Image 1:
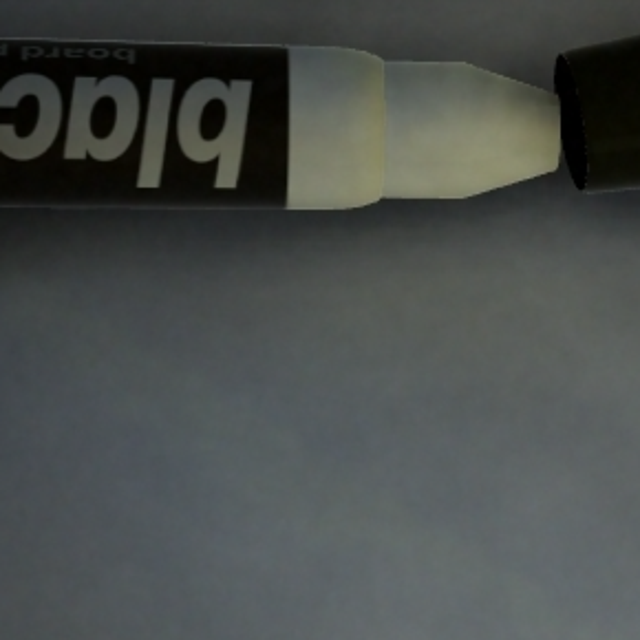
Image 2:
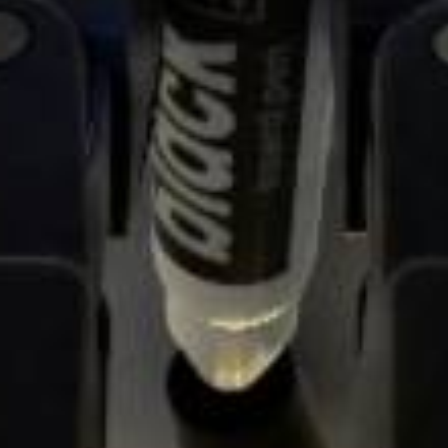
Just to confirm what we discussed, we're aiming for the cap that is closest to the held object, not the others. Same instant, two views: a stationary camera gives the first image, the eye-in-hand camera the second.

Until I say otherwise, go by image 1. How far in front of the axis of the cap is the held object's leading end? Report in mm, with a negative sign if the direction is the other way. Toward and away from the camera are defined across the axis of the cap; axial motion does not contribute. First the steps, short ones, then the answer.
Image 1: leading end at (556, 132), cap at (572, 122)
Image 2: leading end at (230, 357), cap at (230, 377)
Let g be the gap along the axis, d the offset away from image 1's camera, and s the offset downward in image 1
s ≈ 0.8 mm
In image 1 it looks 1.9 mm out along the axis: 0.98 g + 0.18 d = 1.9
In image 2 it looks 0.6 mm across the axis (right is positive): 0.79 d - 0.61 s = 0.6
Solving: g = 1.7 mm, d = 1.4 mm
So: -1.4

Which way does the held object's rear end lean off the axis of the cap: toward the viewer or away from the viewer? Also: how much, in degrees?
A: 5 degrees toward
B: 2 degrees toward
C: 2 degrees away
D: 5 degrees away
D

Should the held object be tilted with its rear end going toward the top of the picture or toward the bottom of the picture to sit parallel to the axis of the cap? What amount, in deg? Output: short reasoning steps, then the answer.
Leading end at (556, 132)
50 mm back along its center line: (80, 123)
If it were straight, that would be at (87, 206)
The difference has a component of 83.6 px toward the top of the picture
At about 9.64 px/mm, that's 83.6 / 9.64 = 8.7 mm
Its rear end leans asin(8.7 / 50) = 10° that way, so its leading end points toward the bottom of the picture
So: 10 degrees down

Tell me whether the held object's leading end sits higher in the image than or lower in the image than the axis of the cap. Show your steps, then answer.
Leading end at (556, 132), cap at (572, 122)
Gap along the axis ≈ 1.6 mm
Pushed straight in, it lands at (571, 130)
Its miss has a component of 7.3 px toward the bottom of the picture
Scale that way ≈ 9.44 px/mm
Offset = 7.3 / 9.44 = 0.8 mm
So: lower
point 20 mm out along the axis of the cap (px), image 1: (387, 151)
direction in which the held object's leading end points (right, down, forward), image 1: [0.99, 0.01, 0.14]
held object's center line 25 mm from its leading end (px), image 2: (234, 232)
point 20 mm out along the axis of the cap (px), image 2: (199, 274)
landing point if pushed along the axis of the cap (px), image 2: (232, 365)

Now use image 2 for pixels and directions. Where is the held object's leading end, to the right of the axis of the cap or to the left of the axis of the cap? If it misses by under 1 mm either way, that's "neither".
neither
